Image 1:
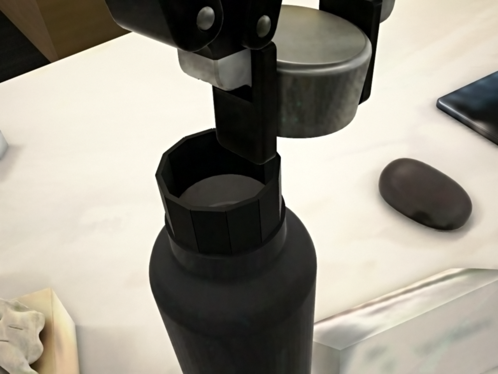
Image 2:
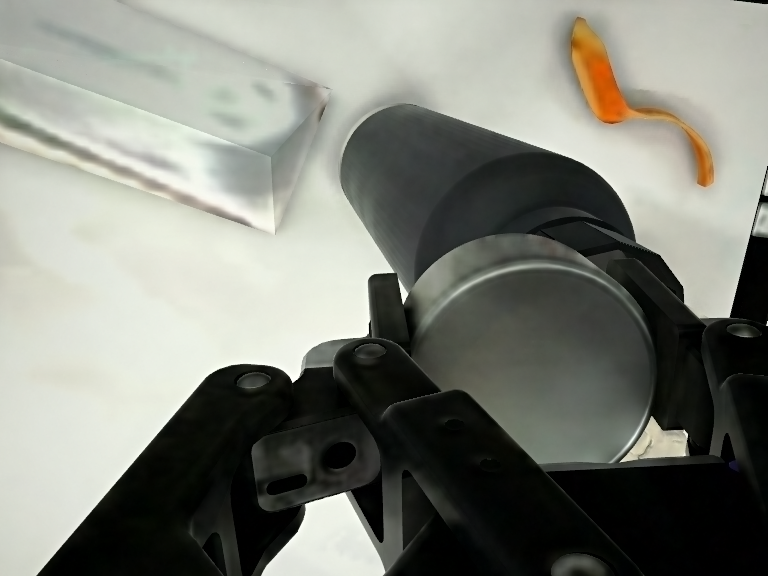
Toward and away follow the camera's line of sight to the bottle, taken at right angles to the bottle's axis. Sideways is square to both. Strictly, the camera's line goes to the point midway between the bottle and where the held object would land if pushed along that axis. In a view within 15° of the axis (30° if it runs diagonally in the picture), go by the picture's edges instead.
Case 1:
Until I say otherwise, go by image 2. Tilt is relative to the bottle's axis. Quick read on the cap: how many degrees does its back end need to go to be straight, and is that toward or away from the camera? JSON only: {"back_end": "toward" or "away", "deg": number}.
{"back_end": "away", "deg": 8.8}
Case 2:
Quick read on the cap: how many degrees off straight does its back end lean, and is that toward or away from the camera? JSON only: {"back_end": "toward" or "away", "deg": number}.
{"back_end": "toward", "deg": 8.8}
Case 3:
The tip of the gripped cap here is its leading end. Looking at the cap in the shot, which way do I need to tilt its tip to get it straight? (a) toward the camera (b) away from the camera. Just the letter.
a
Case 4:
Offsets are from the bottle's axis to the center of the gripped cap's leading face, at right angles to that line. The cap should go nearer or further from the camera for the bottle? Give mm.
Further, 24.4 mm.
